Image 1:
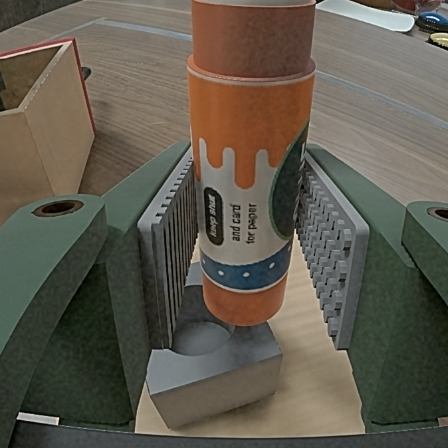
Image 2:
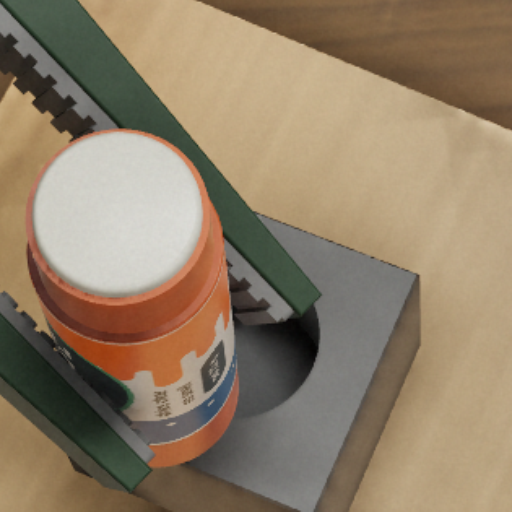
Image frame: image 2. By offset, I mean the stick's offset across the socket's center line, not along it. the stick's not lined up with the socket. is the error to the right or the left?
to the left
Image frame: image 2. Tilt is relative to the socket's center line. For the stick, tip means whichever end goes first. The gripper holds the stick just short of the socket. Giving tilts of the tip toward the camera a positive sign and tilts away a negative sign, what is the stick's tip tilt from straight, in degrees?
-4°
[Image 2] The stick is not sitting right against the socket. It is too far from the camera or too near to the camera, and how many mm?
Too near to the camera, by 11 mm.
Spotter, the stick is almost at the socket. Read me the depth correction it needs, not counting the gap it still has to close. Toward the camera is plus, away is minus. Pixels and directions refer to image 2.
-11 mm
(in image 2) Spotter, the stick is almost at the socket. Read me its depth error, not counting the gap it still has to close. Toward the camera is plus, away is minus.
+11 mm
